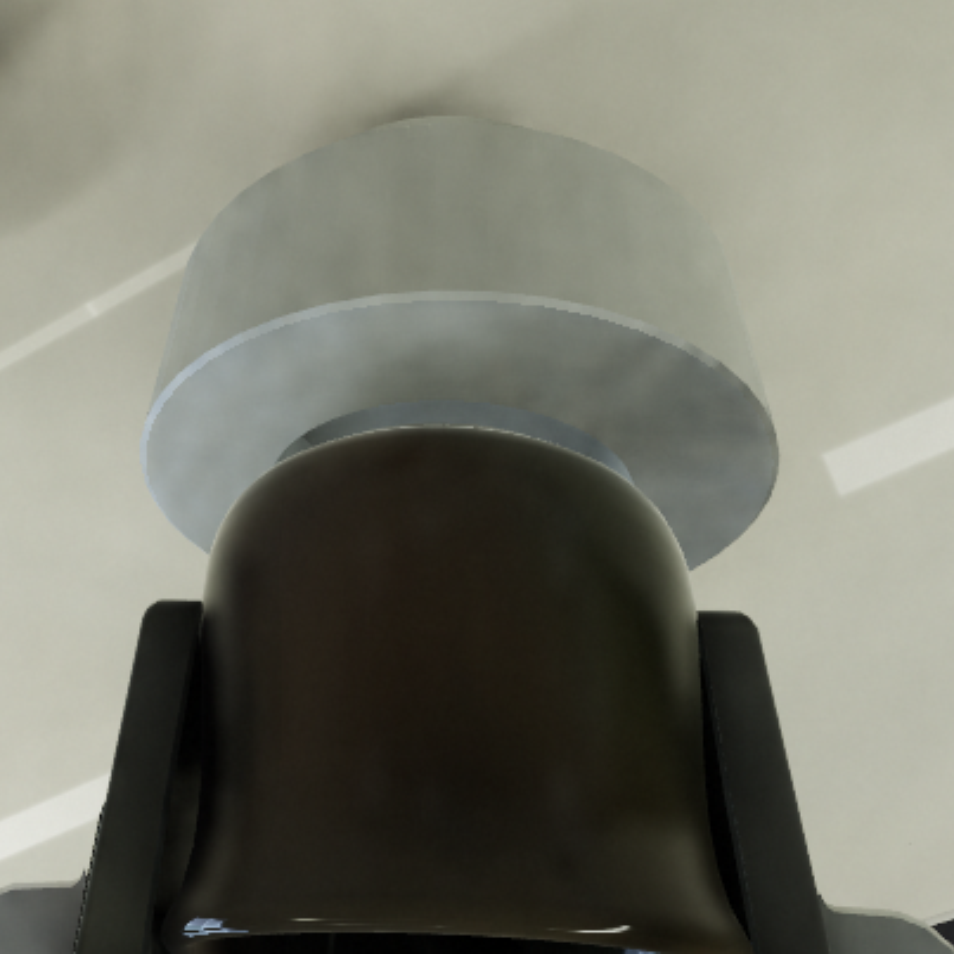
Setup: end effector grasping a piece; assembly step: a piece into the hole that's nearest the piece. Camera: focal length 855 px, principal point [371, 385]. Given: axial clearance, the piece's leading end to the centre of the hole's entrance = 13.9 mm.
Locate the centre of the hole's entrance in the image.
[448, 504]
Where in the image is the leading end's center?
[441, 512]
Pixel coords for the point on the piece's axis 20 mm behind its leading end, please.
[442, 670]
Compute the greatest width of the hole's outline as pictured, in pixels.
365
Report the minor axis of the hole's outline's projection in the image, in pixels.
179
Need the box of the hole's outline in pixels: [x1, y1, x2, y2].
[269, 401, 634, 581]
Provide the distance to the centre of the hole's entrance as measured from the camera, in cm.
13.6 cm
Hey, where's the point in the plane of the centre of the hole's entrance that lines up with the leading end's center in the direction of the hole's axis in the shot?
[442, 421]
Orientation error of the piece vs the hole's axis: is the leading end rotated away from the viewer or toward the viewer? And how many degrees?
1° away
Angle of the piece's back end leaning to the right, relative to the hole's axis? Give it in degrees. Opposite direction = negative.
+1
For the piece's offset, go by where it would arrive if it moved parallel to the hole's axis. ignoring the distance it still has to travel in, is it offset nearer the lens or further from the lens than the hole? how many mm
nearer the lens, 23 mm
